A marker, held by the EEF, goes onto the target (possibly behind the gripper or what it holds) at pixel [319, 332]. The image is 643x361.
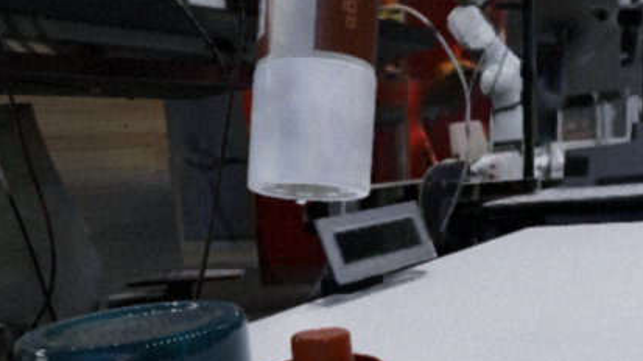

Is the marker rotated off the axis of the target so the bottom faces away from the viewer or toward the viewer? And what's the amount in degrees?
toward, 10 degrees
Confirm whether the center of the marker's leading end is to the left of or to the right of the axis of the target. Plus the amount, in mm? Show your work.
Bottom at [308, 192], target at [319, 332]
Gap along the axis ≈ 21.0 mm
Pushed straight on, it lands at [322, 332]
Its miss has a component of 2.6 px to the right
Scale that way ≈ 6.59 px/mm
Offset = 2.6 / 6.59 = 0.4 mm
Answer: right, 0.4 mm
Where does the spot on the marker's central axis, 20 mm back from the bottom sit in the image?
[316, 53]
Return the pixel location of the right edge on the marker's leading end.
[369, 195]
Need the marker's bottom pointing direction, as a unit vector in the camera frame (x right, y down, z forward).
[-0.06, 1.00, 0.04]
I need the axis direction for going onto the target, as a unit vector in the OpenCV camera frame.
[0.11, 0.97, 0.21]
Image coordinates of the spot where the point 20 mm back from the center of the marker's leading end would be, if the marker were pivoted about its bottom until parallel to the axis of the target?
[293, 47]
